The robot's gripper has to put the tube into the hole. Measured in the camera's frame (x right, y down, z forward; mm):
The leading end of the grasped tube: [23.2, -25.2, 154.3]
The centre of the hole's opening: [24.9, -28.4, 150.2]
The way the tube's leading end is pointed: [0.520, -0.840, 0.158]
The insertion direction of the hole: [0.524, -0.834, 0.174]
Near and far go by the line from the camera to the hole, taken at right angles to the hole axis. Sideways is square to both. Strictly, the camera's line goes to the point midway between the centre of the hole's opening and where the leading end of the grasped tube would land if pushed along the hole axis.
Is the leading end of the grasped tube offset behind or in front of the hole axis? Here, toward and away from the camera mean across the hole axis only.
Behind
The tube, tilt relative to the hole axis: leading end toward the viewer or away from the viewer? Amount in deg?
Toward, 1°
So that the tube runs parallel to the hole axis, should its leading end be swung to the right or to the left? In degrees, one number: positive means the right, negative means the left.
0
